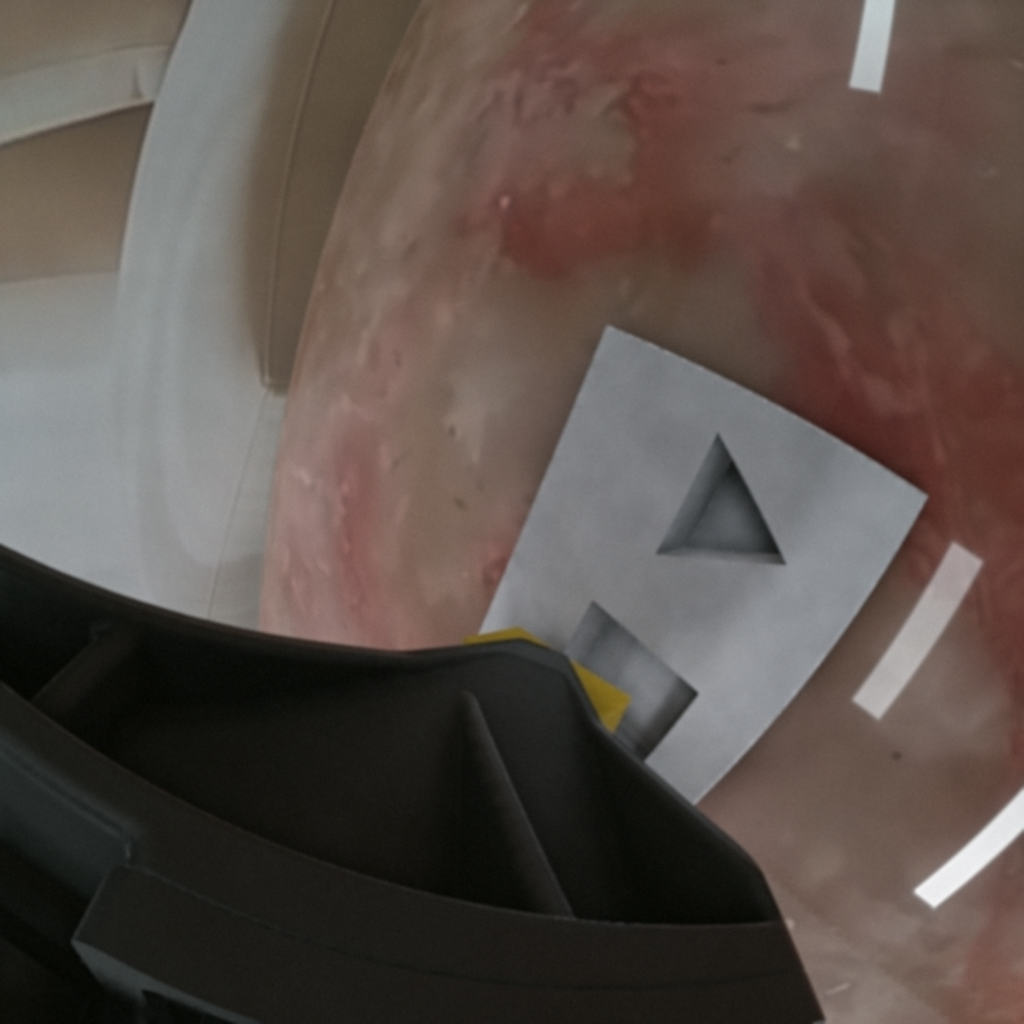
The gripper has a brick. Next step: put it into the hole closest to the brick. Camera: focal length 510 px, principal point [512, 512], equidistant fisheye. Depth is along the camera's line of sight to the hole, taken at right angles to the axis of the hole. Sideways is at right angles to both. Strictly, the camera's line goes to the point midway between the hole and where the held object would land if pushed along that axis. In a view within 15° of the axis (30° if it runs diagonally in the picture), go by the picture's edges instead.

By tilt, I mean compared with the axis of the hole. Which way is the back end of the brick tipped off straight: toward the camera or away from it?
The back end is tipped toward the camera.
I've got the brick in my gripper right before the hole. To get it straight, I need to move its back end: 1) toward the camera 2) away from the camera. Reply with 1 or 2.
2
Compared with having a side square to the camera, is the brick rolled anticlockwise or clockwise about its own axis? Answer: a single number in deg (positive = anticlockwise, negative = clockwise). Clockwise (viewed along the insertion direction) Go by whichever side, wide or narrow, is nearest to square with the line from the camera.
33.2
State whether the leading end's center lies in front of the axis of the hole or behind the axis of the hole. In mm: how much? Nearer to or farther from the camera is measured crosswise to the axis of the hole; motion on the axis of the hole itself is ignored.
behind, 8.8 mm
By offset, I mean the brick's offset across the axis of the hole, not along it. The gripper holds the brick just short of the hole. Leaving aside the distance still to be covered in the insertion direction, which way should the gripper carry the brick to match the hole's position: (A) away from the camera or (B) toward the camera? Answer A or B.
B
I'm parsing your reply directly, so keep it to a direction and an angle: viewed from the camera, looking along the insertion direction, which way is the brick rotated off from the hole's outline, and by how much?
counterclockwise 10.0°
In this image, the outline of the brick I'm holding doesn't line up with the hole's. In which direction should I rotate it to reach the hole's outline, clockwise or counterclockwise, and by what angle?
Clockwise, 10.0°.
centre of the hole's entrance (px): [610, 695]
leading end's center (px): [546, 717]
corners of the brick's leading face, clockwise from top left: [518, 625], [632, 697], [573, 804], [476, 730]
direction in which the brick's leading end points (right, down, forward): [0.59, 0.06, 0.80]
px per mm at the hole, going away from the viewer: 3.2
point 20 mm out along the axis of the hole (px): [555, 724]
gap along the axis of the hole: 13.4 mm
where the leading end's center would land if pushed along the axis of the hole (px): [582, 699]
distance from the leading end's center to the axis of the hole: 9.1 mm
